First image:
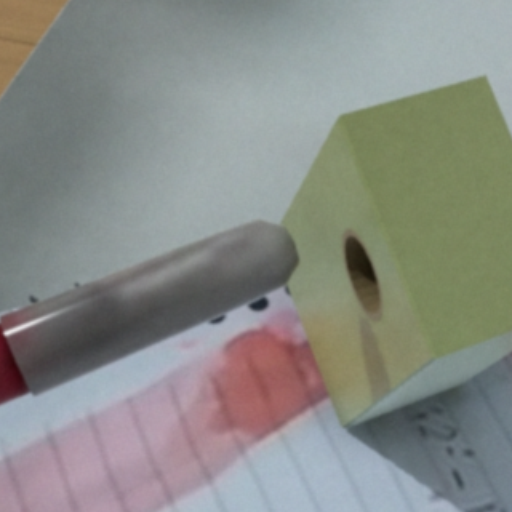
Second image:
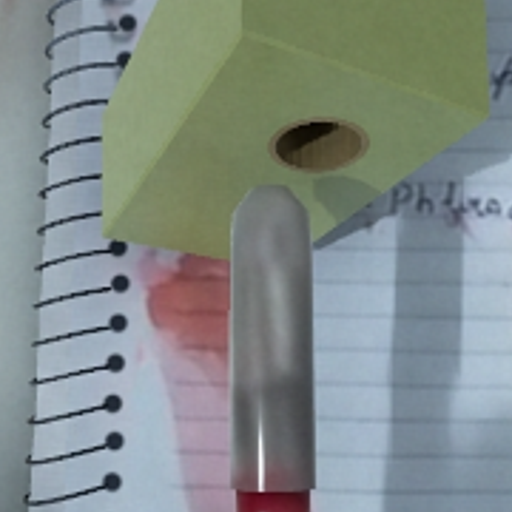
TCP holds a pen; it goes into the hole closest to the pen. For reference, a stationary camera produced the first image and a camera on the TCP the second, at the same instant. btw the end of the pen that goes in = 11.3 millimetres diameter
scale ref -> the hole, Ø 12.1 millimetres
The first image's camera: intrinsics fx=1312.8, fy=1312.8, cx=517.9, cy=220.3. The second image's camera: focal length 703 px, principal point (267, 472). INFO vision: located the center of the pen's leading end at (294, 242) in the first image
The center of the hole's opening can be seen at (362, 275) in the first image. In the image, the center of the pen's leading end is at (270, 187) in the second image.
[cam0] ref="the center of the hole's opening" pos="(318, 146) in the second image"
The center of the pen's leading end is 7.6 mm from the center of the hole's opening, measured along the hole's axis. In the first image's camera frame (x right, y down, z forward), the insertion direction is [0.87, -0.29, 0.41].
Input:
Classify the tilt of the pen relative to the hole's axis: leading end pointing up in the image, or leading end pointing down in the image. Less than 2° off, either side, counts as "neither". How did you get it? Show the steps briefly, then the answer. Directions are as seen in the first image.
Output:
Leading end at (294, 242)
30 mm back along its center line: (93, 325)
If it were straight, that would be at (87, 307)
The difference has a component of 18.7 px down in the image
At about 7.31 px/mm, that's 18.7 / 7.31 = 2.6 mm
Its tail end leans asin(2.6 / 30) = 5° that way, so its leading end points up in the image
=> up
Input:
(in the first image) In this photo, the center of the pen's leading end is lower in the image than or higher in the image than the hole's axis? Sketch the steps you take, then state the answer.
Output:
Leading end at (294, 242), hole at (362, 275)
Gap along the axis ≈ 7.6 mm
Pushed straight in, it lands at (343, 227)
Its miss has a component of 51.5 px up in the image
Scale that way ≈ 6.81 px/mm
Offset = 51.5 / 6.81 = 7.6 mm
=> higher
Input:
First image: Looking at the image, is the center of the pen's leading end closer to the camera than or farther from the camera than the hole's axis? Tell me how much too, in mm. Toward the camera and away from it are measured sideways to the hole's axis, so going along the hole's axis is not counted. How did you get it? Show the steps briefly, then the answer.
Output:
The first image: leading end at (294, 242), hole at (362, 275)
The second image: leading end at (270, 187), hole at (318, 146)
Let g be the gap along the axis, d the offset away from the first image's camera, and s the offset downward in the first image
s ≈ -7.6 mm
In the first image it looks 7.7 mm out along the axis: 0.96 g + 0.29 d + 0.01 s = 7.7
In the second image it looks -6.5 mm across the axis (right is positive): -0.69 d + 0.72 s = -6.5
Solving: g = 7.6 mm, d = 1.5 mm
=> 1.5 mm farther
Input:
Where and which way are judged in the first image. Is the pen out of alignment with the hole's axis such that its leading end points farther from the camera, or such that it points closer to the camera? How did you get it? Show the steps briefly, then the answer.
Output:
If it were straight, the pen would be seen about 75° from end-on
It's seen about 82° from end-on
Its tail end leans 82 - 75 = 7° farther from the camera, so its leading end points closer to the camera
=> closer
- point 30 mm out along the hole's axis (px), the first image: (161, 341)
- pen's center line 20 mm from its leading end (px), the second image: (272, 337)
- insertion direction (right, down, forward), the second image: [-0.01, -1.00, 0.08]
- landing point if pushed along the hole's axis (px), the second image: (270, 133)
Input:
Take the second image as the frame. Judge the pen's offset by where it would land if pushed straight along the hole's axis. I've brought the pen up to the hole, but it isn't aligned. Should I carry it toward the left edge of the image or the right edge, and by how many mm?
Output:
The right edge, 6.7 mm
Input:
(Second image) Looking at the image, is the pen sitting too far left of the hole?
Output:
Yes
